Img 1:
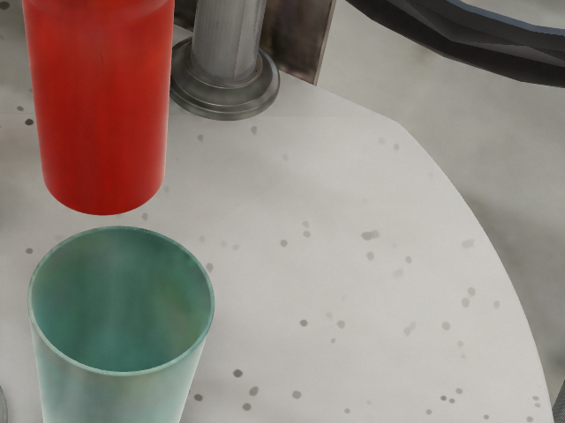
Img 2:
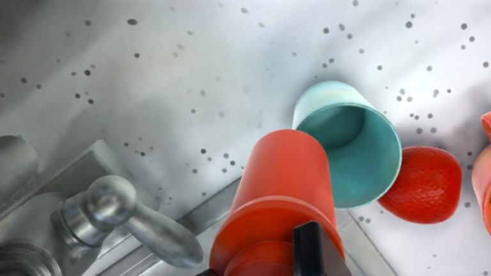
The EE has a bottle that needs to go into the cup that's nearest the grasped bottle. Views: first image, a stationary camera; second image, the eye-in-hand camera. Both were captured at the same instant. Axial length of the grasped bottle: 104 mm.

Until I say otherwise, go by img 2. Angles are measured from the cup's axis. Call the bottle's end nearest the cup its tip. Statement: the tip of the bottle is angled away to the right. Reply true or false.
true
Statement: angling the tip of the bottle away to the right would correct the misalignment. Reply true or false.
false
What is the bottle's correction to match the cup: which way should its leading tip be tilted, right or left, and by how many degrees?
Left, 4.0 degrees
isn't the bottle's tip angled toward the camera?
yes
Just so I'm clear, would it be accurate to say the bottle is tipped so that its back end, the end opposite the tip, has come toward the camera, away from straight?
No
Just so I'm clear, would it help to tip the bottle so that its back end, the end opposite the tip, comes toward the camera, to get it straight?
Yes
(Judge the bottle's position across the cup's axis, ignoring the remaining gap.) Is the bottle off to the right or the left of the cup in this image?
The left
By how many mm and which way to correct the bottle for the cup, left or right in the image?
22.7 mm right
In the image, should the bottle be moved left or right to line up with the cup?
Right
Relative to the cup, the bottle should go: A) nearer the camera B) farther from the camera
B
